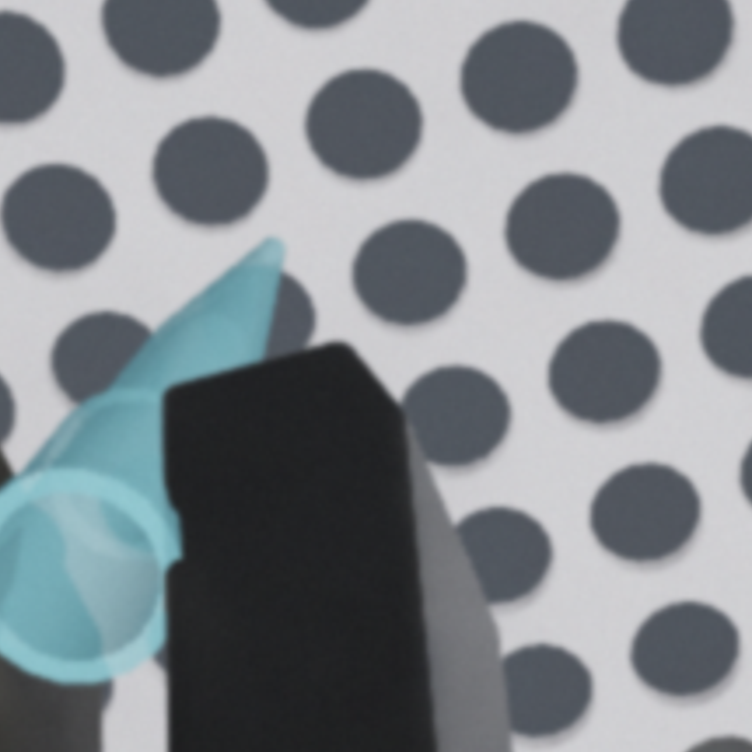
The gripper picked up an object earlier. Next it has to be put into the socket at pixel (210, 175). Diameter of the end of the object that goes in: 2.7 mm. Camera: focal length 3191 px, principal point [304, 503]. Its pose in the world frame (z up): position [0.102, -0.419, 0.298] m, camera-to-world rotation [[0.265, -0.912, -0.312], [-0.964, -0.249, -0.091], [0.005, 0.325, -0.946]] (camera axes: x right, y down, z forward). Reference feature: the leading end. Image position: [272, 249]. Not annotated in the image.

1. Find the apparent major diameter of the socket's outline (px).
118 px
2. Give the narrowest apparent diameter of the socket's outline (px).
114 px
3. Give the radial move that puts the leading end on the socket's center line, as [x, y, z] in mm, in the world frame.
[0.8, 4.5, 0.0]
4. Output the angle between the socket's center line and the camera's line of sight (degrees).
13°
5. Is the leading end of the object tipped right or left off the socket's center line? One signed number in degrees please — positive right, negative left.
7
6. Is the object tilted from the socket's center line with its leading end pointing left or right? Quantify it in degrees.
right, 7°
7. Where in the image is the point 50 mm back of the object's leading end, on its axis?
[144, 453]
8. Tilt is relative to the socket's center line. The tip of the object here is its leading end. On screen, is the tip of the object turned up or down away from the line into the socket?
down
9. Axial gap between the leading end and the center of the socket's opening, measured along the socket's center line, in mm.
Unclear when looking along the axis: probably 0 to 17 mm. A side view would help.
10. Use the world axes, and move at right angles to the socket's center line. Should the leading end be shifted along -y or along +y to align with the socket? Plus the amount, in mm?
+y, 4.5 mm
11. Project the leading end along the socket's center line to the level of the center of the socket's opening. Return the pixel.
[273, 204]
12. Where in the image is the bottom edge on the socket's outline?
[210, 233]
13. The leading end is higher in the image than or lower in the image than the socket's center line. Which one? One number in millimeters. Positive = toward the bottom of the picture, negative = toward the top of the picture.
2.0
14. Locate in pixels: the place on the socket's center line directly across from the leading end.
[205, 218]
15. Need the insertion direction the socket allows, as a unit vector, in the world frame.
[0.00, 0.00, -1.00]
